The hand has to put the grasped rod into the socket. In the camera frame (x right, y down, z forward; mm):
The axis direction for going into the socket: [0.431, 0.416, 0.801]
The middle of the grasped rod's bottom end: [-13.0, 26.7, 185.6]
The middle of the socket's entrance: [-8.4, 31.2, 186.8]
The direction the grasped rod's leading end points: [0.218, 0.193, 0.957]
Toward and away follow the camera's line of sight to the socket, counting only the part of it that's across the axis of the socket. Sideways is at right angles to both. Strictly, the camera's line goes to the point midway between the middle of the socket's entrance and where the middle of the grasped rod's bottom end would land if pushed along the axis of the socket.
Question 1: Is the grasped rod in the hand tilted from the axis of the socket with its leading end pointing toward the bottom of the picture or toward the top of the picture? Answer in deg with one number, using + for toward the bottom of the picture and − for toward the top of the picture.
-5.9
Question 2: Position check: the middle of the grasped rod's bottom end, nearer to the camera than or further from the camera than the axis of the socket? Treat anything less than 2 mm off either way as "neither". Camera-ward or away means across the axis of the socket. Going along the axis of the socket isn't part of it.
Further
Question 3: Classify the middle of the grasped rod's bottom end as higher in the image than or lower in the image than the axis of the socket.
Higher
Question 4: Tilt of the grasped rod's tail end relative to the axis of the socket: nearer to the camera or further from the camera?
Nearer
